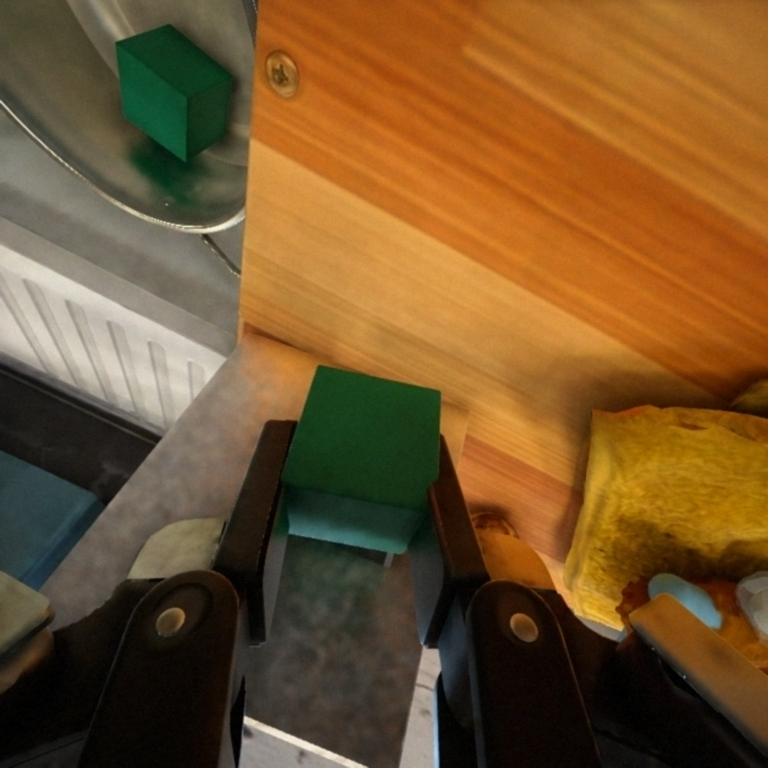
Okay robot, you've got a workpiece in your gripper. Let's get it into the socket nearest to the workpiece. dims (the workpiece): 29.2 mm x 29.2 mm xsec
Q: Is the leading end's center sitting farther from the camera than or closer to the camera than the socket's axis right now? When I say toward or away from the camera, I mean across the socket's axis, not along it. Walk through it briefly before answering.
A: Leading end at (354, 487), socket at (353, 491)
Gap along the axis ≈ 4.8 mm
Pushed straight in, it lands at (352, 493)
Its miss has a component of 2.7 px closer to the camera
Scale that way ≈ 3.53 px/mm
Offset = 2.7 / 3.53 = 0.8 mm
Final answer: closer

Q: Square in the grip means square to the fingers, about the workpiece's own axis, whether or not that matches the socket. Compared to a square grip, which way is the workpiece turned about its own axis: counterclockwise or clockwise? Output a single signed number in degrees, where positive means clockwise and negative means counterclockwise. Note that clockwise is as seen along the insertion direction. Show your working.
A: Across its leading end, its midline runs from (299, 476) to (408, 497)
Square in the fingers, that would run from (298, 482) to (408, 491)
So it's rolled about 7° clockwise
Final answer: 7

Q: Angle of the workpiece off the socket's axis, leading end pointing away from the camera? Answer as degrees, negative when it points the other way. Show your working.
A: If it were straight, the workpiece would be seen about 23° from end-on
It's seen about 24° from end-on
Its back end leans 24 - 23 = 1° farther from the camera, so its leading end points closer to the camera
Final answer: -1

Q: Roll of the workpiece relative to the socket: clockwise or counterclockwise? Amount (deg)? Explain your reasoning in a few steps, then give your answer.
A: Across its leading end, its midline runs from (299, 476) to (408, 497)
Matched to the socket, that would run from (302, 467) to (406, 506)
So it's rolled about 10° counterclockwise
Final answer: counterclockwise, 10°

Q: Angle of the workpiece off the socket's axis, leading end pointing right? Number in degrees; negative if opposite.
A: -1

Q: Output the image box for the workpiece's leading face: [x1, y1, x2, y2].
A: [283, 429, 412, 555]

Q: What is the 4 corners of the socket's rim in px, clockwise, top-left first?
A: (323, 428), (419, 463), (389, 568), (276, 524)

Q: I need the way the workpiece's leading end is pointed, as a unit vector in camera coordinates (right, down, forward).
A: [-0.18, 0.61, 0.77]

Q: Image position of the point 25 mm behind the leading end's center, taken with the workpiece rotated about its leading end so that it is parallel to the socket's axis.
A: (366, 441)

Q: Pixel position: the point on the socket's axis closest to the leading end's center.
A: (355, 484)
